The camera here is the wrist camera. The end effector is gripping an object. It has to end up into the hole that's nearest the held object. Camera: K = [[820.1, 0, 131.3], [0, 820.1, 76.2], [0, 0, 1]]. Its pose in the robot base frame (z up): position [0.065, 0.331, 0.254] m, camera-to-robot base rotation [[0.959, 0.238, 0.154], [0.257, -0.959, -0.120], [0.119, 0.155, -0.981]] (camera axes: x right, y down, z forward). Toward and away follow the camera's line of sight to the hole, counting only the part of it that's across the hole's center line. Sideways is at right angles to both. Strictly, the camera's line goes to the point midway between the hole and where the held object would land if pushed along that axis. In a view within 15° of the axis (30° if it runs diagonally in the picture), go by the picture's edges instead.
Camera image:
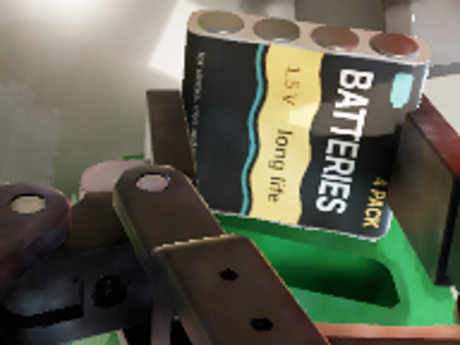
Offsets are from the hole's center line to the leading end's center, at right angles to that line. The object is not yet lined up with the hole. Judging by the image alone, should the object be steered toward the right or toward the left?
Toward the right

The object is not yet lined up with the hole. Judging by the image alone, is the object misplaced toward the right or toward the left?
Toward the left

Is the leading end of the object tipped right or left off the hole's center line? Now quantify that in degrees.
Right, 16 deg

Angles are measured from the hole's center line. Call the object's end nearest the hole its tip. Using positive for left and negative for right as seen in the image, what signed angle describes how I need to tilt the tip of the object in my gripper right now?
16°

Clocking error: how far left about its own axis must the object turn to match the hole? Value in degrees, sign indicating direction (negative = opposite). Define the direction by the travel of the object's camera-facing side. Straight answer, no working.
-14

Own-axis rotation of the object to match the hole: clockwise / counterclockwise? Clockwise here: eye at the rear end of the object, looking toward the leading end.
Counterclockwise

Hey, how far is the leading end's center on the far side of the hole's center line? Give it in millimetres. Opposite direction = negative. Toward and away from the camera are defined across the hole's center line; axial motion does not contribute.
3.9

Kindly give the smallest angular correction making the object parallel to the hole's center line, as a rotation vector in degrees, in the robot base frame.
[6, 7, -13]

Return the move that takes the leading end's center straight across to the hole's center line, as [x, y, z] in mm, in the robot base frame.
[5.8, -3.6, 6.7]

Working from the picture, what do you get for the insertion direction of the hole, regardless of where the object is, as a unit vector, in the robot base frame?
[0.00, -0.88, -0.47]

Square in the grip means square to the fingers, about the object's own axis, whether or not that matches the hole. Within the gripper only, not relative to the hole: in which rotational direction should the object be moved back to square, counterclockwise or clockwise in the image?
Counterclockwise

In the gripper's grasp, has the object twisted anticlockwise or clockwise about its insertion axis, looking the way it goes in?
Clockwise

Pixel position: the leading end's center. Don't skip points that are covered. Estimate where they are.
(278,209)

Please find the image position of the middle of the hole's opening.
(295,264)

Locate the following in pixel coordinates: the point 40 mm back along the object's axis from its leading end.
(303,45)

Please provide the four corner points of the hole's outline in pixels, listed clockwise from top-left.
(189,218), (388,262), (403,311), (192,266)

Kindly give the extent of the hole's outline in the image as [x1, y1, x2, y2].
[189, 218, 403, 311]

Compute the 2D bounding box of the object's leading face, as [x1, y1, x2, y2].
[170, 176, 386, 246]

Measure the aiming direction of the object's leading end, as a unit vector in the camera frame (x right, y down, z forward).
[-0.03, 0.86, 0.51]

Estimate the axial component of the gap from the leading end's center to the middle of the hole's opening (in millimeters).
7.3 mm

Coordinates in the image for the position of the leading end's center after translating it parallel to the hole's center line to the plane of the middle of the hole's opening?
(265,231)

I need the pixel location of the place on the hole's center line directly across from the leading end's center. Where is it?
(309,241)
